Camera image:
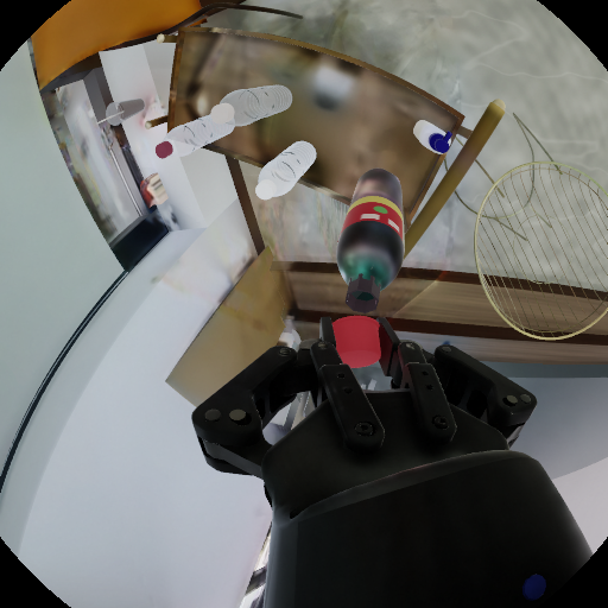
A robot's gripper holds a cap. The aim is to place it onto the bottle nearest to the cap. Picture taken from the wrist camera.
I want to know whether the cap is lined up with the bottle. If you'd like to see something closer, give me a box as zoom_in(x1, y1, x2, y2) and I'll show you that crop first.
zoom_in(270, 250, 400, 380)
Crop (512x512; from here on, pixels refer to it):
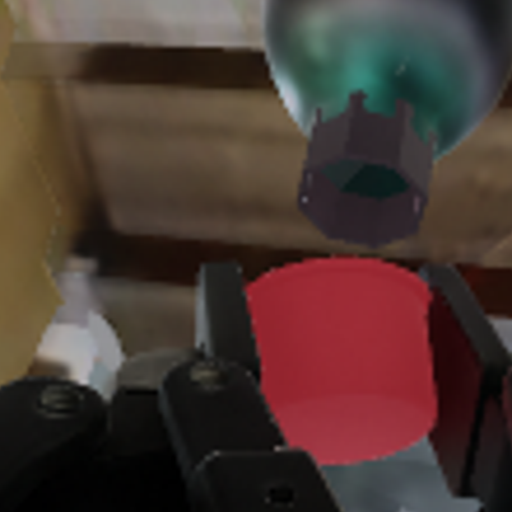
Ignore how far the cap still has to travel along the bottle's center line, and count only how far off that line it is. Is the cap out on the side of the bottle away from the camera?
No
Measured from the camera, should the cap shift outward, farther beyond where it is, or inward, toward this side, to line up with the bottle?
Outward
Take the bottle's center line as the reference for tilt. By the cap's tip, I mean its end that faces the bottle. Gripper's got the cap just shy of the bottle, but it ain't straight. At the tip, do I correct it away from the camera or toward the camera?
Away
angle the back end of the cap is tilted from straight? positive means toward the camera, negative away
-7°
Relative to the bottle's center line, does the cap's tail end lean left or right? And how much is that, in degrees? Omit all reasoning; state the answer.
Right, 14°
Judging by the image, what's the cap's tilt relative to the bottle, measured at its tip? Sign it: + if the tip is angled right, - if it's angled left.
-14°
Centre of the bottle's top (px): [360, 202]
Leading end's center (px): [331, 310]
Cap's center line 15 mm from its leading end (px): [337, 396]
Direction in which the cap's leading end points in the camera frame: [0.03, -0.82, 0.57]
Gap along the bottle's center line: 33.7 mm
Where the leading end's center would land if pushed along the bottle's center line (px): [358, 163]
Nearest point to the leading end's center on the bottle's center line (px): [333, 348]
